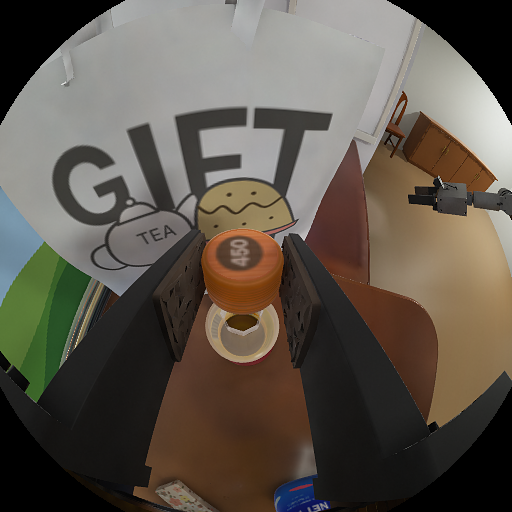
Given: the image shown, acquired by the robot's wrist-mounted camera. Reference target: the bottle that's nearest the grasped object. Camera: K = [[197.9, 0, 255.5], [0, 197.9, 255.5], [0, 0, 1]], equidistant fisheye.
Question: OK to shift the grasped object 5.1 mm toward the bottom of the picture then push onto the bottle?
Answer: Not yet. Tilt the grasped object's upper end 16° toward the bottom of the picture, pivoting on its bottom. Then make that move, and guide it straight on.
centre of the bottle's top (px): (241, 312)
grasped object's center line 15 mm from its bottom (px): (242, 259)
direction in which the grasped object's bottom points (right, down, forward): [-0.05, 0.69, 0.72]
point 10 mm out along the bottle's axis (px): (241, 308)
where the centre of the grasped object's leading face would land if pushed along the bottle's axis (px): (242, 304)
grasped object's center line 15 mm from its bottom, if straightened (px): (242, 268)
